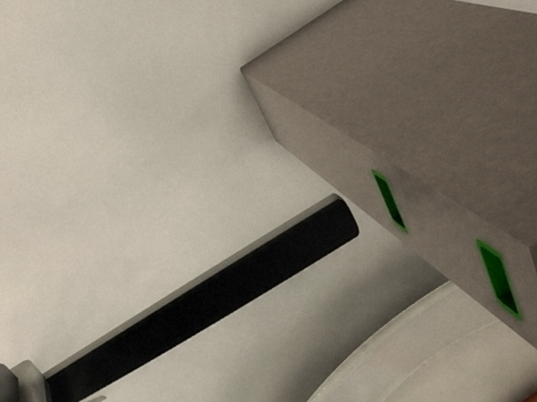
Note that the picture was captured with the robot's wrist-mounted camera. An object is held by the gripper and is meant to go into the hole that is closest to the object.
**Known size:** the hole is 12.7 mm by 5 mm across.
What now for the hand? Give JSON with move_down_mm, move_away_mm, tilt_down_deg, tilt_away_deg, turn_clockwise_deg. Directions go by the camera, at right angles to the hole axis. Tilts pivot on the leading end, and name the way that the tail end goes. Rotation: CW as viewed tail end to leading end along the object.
{"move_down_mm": 2.3, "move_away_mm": -1.6, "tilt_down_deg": 0, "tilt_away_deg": -2, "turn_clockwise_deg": 1}
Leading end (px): (349, 212)
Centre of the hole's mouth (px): (389, 201)
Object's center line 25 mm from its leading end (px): (245, 273)
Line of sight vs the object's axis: 80°
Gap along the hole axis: 7 mm
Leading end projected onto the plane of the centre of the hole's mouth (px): (381, 193)
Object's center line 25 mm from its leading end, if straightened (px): (245, 273)
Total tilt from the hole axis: 2°
